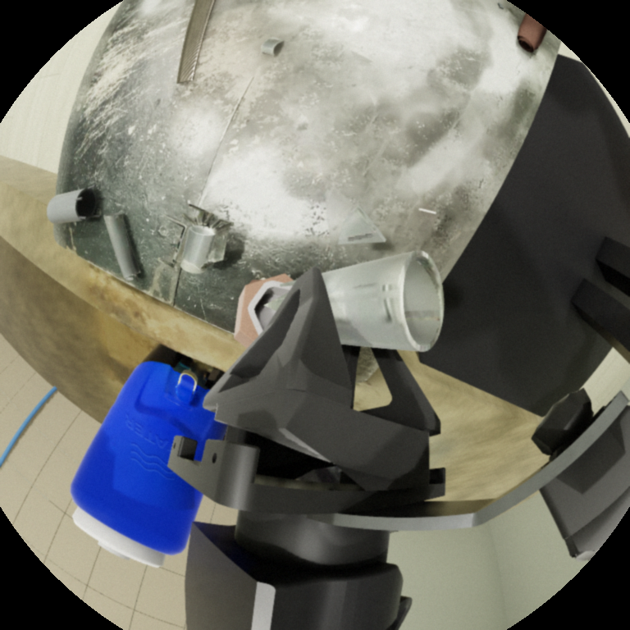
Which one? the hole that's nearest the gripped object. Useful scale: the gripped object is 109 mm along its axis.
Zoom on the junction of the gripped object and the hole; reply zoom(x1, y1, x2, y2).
zoom(190, 90, 450, 350)
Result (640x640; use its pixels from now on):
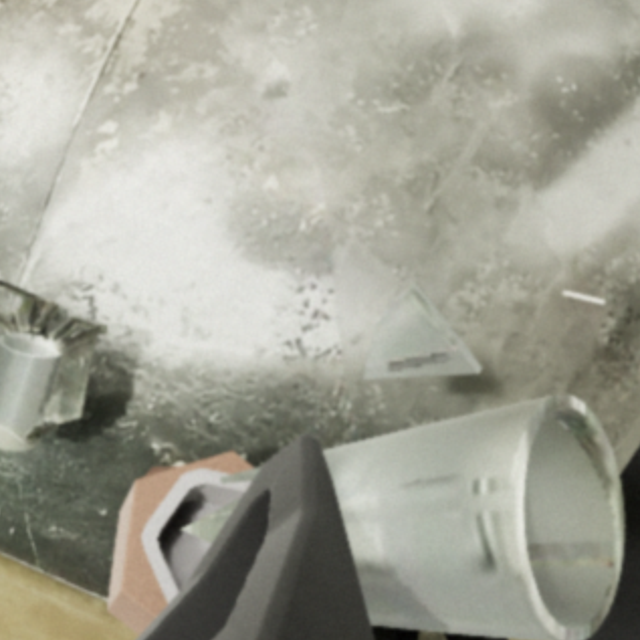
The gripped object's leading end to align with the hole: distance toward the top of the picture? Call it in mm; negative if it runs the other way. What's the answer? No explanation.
0
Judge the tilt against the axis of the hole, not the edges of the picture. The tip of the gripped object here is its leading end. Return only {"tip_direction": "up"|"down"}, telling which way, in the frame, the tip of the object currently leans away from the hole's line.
{"tip_direction": "up"}
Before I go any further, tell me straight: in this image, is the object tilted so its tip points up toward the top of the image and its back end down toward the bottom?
Yes
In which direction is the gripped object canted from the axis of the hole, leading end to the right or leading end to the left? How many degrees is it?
10 degrees left
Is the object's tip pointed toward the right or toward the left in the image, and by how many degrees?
Toward the left, 10°
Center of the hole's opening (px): (225, 550)
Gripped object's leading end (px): (236, 542)
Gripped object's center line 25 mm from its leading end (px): (283, 539)
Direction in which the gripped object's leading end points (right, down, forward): [-0.57, 0.02, 0.82]
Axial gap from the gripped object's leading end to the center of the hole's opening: 8 mm
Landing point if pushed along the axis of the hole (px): (226, 551)
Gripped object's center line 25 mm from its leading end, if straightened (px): (270, 512)
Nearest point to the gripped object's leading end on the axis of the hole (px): (235, 542)
